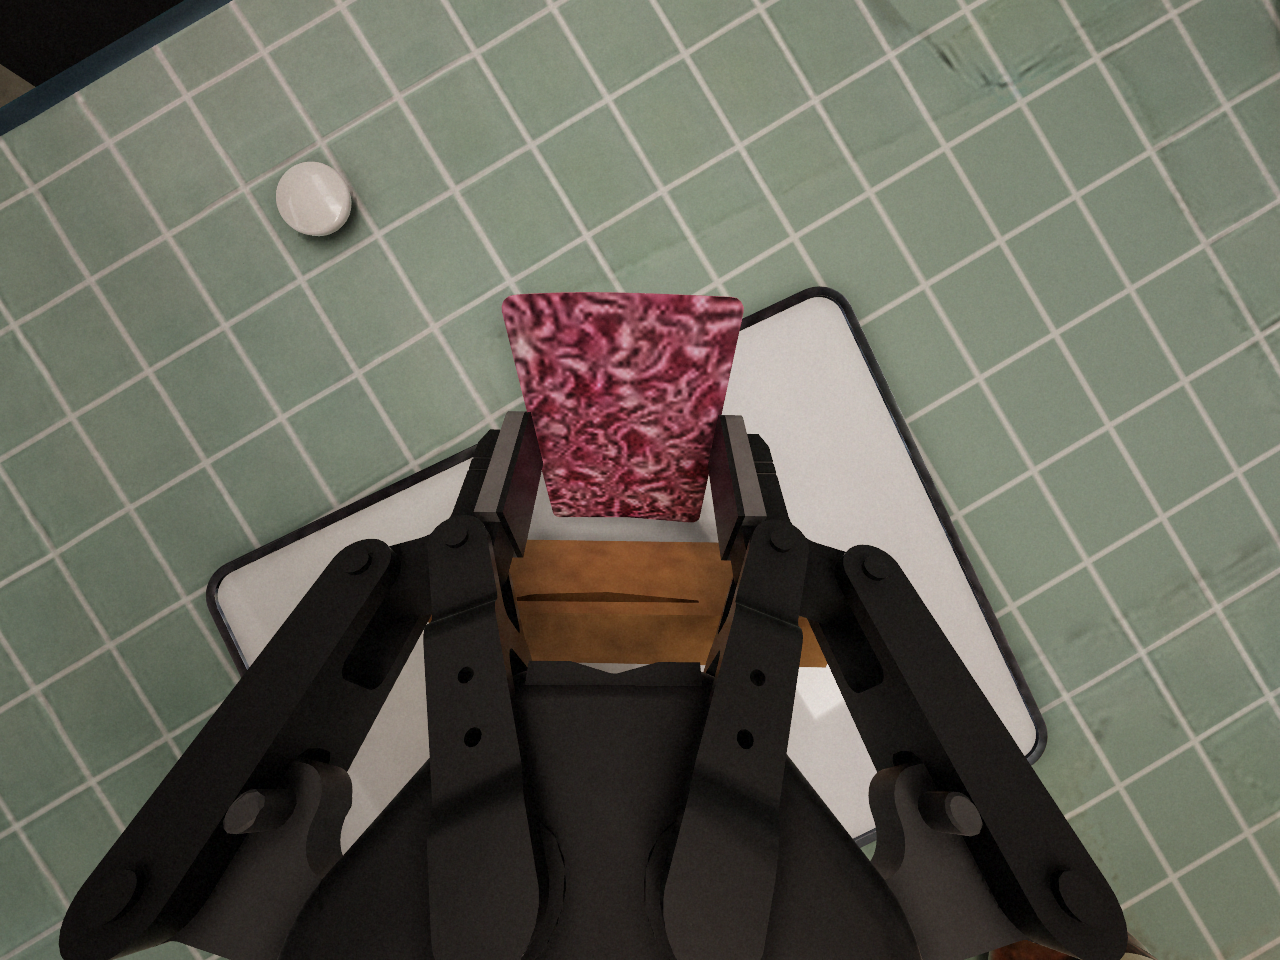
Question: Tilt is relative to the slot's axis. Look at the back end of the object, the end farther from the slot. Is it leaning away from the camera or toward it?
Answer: Toward it

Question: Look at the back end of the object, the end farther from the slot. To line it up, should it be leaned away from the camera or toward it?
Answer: Away

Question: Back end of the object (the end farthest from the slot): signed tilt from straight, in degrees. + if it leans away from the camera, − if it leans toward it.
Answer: -18°

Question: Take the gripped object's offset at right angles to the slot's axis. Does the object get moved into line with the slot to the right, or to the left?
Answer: left

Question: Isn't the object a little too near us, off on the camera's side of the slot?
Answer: No

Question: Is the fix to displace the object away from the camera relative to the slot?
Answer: No

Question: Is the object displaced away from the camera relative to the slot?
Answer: Yes
